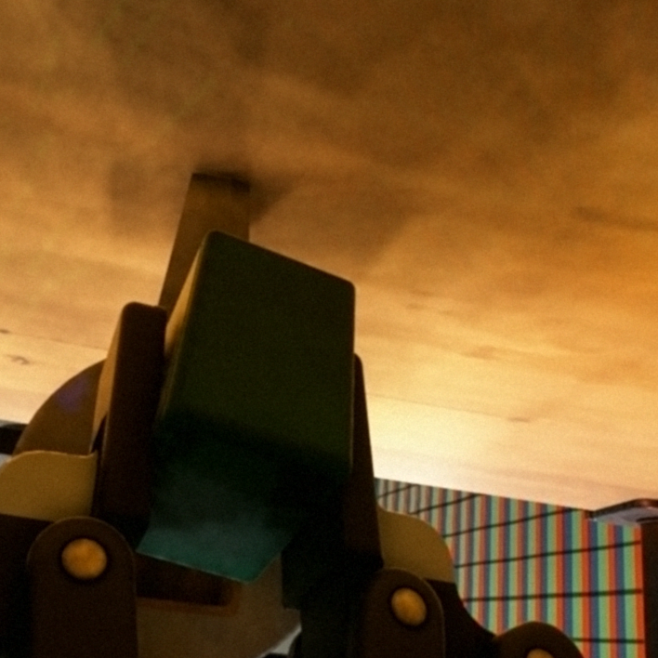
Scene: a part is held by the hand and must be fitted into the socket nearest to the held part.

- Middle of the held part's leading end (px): (197,471)
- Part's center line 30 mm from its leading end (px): (260,363)
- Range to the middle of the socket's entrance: 16.6 cm
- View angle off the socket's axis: 10.6°
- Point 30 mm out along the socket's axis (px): (193,477)
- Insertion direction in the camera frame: [-0.17, 0.24, 0.95]
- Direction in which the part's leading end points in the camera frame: [-0.36, 0.55, 0.75]
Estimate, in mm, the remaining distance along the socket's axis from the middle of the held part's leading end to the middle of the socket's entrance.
Can't tell exactly from nearly end-on: about 22 to 40 mm. A look from the side would help.
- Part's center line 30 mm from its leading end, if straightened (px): (221,426)
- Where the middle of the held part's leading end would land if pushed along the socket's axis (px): (180,503)
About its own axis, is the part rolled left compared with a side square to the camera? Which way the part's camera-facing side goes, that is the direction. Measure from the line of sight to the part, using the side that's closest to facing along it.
No
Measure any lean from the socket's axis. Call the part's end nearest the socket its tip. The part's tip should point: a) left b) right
b
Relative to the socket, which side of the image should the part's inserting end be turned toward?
Right
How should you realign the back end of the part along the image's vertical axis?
Tilt it down
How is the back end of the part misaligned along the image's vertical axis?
Tilted up
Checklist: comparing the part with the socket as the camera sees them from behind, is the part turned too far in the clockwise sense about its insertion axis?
Yes
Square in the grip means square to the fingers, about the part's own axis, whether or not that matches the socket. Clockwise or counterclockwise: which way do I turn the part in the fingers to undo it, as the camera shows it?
counterclockwise
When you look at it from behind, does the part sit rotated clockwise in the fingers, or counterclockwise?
clockwise
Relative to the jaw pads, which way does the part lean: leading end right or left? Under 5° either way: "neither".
neither
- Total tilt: 23.9°
